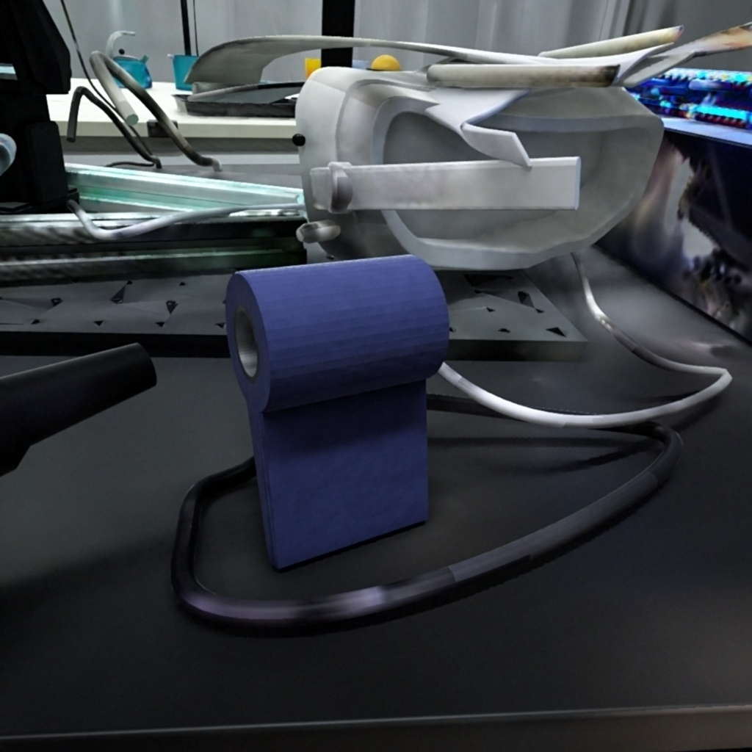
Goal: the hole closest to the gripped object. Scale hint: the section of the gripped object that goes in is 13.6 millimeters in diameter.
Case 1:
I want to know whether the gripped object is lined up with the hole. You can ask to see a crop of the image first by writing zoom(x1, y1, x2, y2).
zoom(0, 230, 350, 580)
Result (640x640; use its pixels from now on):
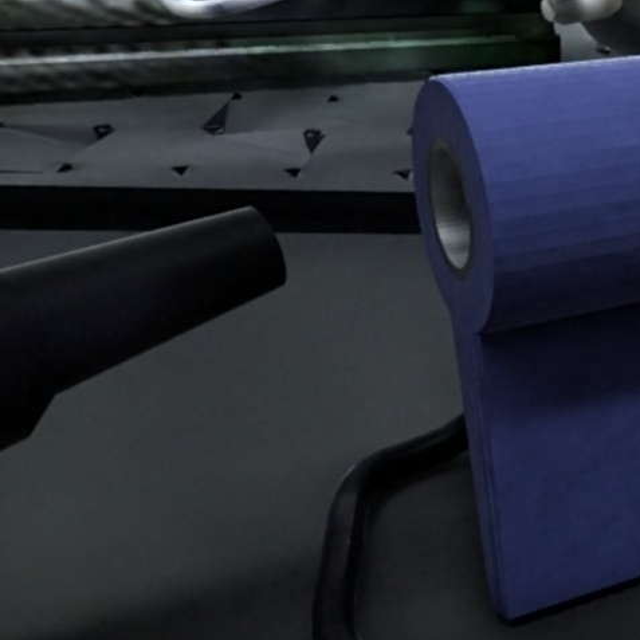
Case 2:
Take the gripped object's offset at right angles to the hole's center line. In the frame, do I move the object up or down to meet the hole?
up
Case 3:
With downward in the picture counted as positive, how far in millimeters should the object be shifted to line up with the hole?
-1.2 mm
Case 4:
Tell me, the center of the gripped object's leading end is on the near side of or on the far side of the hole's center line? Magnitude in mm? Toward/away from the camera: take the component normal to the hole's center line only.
near side, 2.9 mm
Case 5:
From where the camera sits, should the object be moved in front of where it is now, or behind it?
behind
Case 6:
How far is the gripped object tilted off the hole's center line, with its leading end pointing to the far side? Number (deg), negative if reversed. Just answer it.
+11
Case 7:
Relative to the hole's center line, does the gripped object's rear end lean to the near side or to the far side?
near side
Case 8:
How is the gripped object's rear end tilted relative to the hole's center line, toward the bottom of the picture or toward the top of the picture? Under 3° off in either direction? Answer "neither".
down
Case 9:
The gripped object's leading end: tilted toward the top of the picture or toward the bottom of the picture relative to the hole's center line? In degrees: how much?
up, 12°
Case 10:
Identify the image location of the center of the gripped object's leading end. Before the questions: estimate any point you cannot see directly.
(265, 246)
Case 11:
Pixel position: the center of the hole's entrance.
(449, 208)
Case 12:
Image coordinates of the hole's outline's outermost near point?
(466, 205)
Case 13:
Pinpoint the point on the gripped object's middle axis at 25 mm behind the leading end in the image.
(39, 332)
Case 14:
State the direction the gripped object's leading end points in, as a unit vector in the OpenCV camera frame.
[0.72, -0.37, 0.59]
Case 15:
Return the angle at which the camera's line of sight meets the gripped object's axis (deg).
73°
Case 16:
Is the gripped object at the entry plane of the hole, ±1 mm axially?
no
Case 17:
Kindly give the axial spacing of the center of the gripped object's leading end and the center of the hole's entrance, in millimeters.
23.2 mm
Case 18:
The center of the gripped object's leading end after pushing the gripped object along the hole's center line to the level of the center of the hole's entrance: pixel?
(457, 216)
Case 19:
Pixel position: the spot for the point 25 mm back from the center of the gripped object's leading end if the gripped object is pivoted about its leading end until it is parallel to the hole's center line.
(21, 285)
